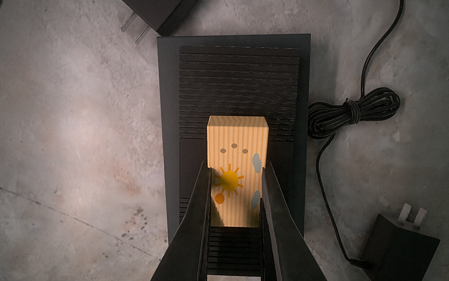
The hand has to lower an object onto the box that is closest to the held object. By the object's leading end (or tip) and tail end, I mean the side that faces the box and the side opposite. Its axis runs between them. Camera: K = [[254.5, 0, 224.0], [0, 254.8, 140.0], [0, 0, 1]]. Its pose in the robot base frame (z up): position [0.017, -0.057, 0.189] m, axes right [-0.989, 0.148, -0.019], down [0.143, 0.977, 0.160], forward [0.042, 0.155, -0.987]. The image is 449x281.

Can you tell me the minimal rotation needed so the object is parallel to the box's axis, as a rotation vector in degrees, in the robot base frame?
[13, -2, 0]
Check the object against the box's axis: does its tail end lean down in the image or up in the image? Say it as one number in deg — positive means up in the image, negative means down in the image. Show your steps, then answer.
Leading end at (235, 165)
10 mm back along its center line: (235, 174)
If it were straight, that would be at (236, 170)
The difference has a component of 4.3 px down in the image
At about 1.85 px/mm, that's 4.3 / 1.85 = 2.3 mm
Its tail end leans asin(2.3 / 10) = 13° that way, so its leading end points up in the image
Answer: -13
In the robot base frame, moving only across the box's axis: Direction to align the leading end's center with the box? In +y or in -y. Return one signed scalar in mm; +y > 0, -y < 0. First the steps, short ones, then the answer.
Move right ≈ -0.1 mm, along [-0.99, 0.15, 0.00]
Move down in the image ≈ 4.9 mm, along [0.15, 0.99, 0.00]
y: -0.1 × 0.15 + 4.9 × 0.99 = 4.8 mm
Answer: 4.8
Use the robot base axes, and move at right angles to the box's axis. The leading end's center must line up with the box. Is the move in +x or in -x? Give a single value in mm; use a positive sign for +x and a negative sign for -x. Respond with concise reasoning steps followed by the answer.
Move right ≈ -0.1 mm, along [-0.99, 0.15, 0.00]
Move down in the image ≈ 4.9 mm, along [0.15, 0.99, 0.00]
x: -0.1 × -0.99 + 4.9 × 0.15 = 0.8 mm
Answer: 0.8
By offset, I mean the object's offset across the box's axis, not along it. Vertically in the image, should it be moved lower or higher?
Lower
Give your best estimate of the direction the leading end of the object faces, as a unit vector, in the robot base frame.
[-0.04, -0.23, -0.97]
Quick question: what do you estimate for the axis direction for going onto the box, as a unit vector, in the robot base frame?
[0.00, 0.00, -1.00]
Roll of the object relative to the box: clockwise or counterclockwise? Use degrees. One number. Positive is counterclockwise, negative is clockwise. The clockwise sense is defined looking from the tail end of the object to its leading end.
1
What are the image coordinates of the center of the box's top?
(235, 169)
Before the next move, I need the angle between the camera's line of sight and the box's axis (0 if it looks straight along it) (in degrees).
16°
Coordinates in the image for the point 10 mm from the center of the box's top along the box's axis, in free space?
(235, 174)
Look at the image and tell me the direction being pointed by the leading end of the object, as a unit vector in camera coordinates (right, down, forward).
[0.03, -0.39, 0.92]
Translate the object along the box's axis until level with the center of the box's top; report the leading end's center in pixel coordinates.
(235, 161)
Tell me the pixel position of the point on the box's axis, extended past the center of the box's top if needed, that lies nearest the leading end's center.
(235, 173)
